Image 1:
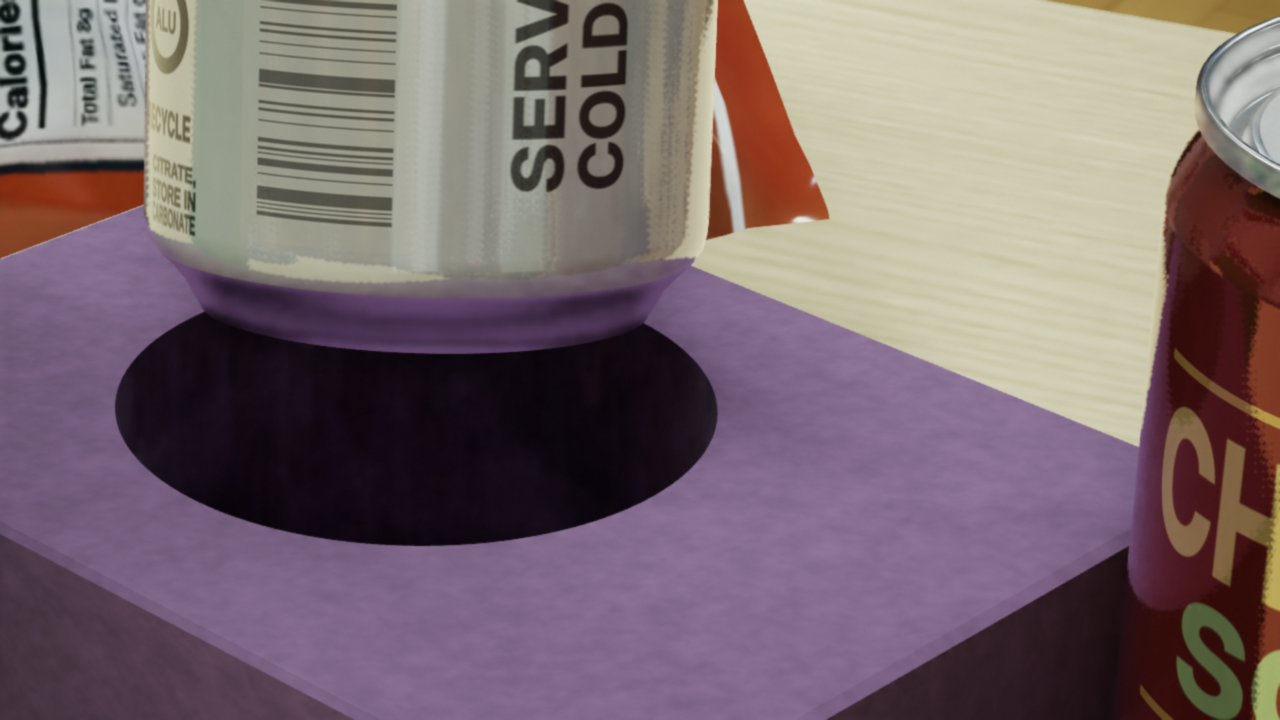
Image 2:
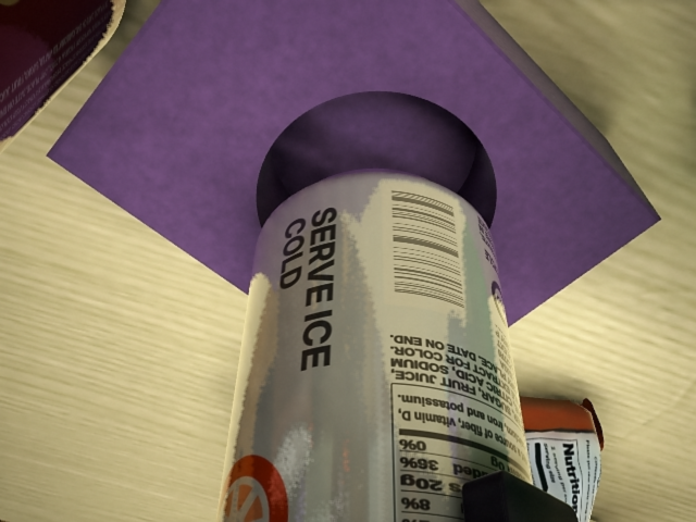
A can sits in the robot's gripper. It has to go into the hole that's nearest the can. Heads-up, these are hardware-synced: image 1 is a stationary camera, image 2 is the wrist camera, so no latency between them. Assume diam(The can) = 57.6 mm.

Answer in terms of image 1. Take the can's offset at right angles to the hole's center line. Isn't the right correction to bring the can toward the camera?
Yes
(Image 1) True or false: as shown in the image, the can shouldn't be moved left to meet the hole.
False
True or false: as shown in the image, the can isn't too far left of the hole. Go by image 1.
True
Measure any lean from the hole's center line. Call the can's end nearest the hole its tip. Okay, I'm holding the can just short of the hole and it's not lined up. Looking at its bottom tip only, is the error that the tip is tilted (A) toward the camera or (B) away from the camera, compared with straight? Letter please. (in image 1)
A
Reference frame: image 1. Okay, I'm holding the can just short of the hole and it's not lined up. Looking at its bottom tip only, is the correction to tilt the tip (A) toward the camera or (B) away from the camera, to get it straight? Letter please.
B
